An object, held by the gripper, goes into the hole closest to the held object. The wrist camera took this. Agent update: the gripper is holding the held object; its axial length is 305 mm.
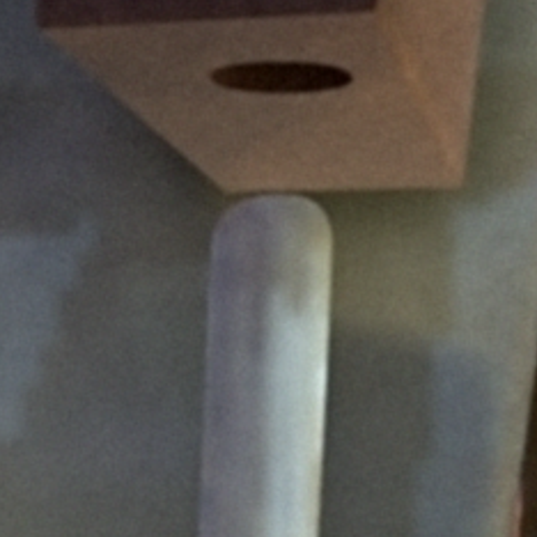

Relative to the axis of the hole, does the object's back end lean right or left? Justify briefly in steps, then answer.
Leading end at [273, 199]
20 mm back along its center line: [265, 424]
If it were straight, that would be at [254, 429]
The difference has a component of 9.7 px right
At about 10.51 px/mm, that's 9.7 / 10.51 = 0.9 mm
Its back end leans asin(0.9 / 20) = 3° that way, so its leading end points left
So: right
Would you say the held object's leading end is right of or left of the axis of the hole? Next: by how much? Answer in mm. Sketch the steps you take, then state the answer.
Leading end at [273, 199], hole at [280, 77]
Gap along the axis ≈ 10.5 mm
Pushed straight in, it lands at [284, 71]
Its miss has a component of 3.2 px right
Scale that way ≈ 11.0 px/mm
Offset = 3.2 / 11.0 = 0.3 mm
So: 0.3 mm right
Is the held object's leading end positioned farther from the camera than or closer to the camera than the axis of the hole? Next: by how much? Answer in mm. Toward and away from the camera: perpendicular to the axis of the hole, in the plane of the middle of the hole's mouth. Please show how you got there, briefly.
Leading end at [273, 199], hole at [280, 77]
Gap along the axis ≈ 10.5 mm
Pushed straight in, it lands at [284, 71]
Its miss has a component of 6.9 px closer to the camera
Scale that way ≈ 2.97 px/mm
Offset = 6.9 / 2.97 = 2.3 mm
So: 2.3 mm closer
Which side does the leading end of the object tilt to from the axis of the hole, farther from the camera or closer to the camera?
farther
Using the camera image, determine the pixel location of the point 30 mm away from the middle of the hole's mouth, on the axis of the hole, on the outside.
[252, 425]
